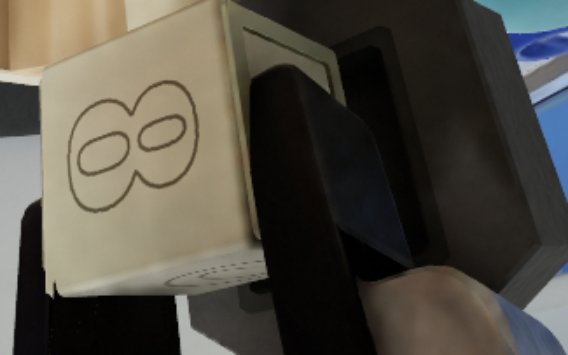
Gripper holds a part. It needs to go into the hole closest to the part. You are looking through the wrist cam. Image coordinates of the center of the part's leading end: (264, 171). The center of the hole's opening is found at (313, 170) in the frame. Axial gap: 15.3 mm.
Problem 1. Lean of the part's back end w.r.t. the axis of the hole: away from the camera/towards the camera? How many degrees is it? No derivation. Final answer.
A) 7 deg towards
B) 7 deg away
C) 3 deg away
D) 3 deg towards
A
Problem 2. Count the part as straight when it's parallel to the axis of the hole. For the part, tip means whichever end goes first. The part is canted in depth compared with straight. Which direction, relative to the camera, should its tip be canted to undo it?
Toward the camera
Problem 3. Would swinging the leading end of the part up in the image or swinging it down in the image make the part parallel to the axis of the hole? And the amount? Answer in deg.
up, 3 deg
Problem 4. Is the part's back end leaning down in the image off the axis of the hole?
no
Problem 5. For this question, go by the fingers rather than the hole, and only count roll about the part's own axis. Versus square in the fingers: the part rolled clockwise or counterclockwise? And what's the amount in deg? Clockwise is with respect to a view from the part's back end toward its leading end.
clockwise, 10 deg
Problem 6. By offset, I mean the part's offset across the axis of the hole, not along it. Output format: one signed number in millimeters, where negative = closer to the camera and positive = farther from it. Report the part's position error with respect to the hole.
-2.1
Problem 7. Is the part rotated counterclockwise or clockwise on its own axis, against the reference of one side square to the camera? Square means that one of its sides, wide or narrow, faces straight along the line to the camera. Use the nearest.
counterclockwise
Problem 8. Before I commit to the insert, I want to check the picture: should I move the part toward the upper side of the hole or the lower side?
Move it toward the upper side in the picture.
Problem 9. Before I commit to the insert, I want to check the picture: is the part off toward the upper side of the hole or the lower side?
It's off toward the lower side in the picture.
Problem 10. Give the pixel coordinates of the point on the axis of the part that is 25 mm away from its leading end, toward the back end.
(157, 147)
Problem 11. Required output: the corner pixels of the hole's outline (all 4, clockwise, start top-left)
(221, 108), (377, 41), (434, 251), (251, 297)
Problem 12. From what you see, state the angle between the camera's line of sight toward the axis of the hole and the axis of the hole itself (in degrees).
35 deg
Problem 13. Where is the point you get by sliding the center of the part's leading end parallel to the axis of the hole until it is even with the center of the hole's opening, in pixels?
(324, 177)
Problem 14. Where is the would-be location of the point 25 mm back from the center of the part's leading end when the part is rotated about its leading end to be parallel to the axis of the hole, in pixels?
(136, 158)
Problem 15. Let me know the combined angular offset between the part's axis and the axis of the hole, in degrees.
8 deg
